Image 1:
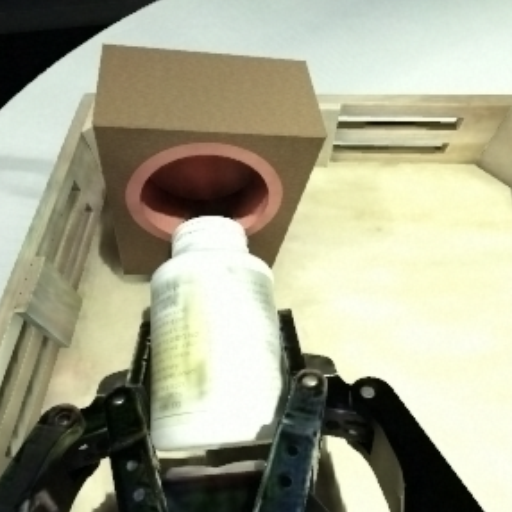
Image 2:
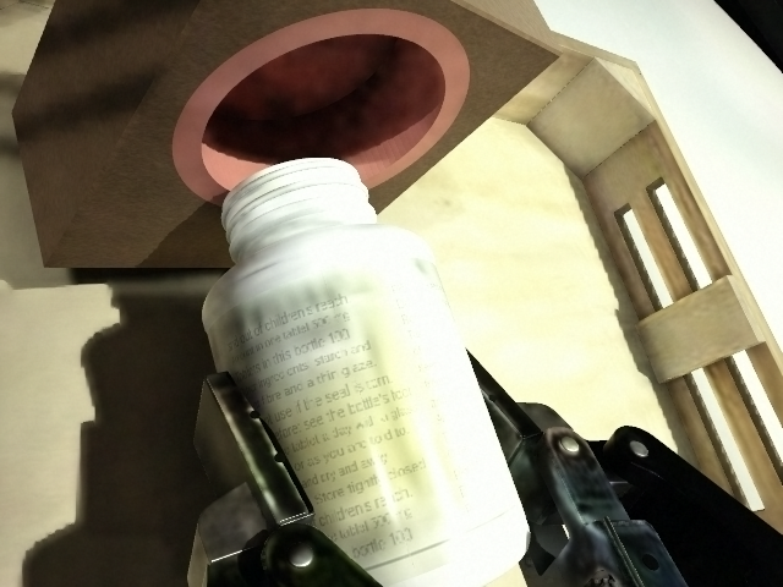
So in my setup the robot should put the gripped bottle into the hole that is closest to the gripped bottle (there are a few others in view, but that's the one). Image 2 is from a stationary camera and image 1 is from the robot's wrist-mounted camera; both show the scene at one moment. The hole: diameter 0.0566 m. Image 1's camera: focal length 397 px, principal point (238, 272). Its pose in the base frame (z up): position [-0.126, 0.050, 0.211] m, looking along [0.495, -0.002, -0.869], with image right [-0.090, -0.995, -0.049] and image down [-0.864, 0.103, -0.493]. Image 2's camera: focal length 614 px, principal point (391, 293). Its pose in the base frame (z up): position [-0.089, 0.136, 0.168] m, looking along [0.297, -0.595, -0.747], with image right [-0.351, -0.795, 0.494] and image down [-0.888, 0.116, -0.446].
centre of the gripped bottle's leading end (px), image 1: (209, 235)
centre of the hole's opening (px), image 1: (205, 202)
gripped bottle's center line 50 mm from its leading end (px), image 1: (215, 334)
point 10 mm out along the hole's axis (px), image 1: (206, 220)
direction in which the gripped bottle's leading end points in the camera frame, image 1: [-0.09, -0.90, 0.43]
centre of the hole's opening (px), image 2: (328, 130)
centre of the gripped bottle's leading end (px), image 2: (292, 194)
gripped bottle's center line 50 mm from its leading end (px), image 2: (351, 385)
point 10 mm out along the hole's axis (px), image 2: (343, 167)
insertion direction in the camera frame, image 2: [-0.35, -0.89, 0.30]
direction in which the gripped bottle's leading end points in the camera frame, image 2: [-0.31, -0.92, 0.24]
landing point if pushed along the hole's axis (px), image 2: (289, 186)
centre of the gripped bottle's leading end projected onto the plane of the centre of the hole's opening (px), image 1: (208, 231)
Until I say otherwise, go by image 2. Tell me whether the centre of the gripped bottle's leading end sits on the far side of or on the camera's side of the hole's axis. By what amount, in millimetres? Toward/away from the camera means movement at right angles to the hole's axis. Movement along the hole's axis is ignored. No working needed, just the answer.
far side, 17.0 mm
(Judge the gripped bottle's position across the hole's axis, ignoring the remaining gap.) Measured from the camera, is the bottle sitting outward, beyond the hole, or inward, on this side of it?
Outward
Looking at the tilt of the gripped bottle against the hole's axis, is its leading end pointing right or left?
right
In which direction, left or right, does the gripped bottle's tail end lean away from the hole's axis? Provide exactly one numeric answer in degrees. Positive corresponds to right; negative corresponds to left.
-2.8
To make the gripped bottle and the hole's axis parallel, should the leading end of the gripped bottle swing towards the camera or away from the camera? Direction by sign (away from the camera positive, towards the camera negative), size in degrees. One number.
+3.5
